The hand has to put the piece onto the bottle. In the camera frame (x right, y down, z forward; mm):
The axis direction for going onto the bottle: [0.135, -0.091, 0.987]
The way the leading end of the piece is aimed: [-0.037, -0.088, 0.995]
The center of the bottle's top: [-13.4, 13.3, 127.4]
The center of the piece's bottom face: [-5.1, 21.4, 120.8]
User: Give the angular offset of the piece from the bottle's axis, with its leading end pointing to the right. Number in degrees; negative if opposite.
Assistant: -10

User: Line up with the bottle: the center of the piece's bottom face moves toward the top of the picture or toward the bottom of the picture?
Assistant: up

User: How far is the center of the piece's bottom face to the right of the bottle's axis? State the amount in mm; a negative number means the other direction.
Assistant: 9
